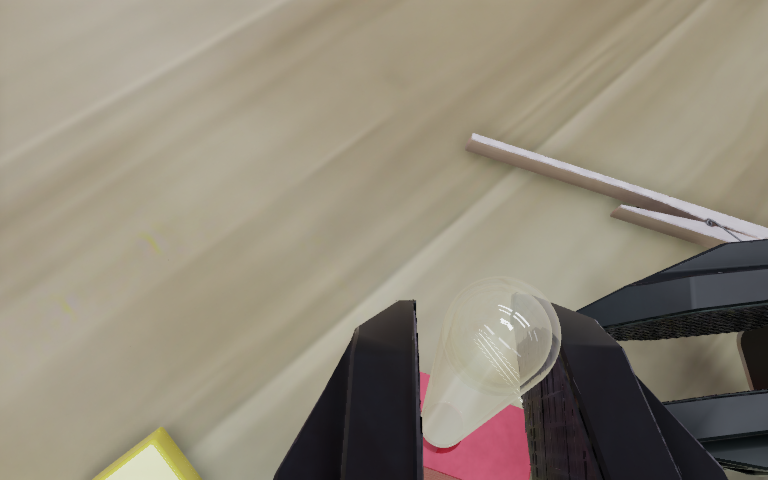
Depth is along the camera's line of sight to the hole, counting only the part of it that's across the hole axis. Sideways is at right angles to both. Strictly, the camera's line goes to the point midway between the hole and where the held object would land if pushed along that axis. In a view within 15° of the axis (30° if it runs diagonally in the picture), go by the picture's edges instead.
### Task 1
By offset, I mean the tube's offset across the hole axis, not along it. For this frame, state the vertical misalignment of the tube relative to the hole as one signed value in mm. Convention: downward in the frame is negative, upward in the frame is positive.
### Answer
+0.7 mm

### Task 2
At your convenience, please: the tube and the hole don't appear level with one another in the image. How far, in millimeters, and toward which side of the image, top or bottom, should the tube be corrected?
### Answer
Toward the bottom, 0.7 mm

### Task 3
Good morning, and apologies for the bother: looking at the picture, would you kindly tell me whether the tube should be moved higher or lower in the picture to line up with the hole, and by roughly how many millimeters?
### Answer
Lower, by 0.7 mm

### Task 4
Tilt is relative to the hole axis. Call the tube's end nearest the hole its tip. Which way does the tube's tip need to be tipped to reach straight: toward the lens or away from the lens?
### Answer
Toward the lens, by 14°.

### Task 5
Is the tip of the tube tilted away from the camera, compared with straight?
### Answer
Yes

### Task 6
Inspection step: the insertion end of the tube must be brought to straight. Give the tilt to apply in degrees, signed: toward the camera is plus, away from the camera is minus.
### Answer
14°
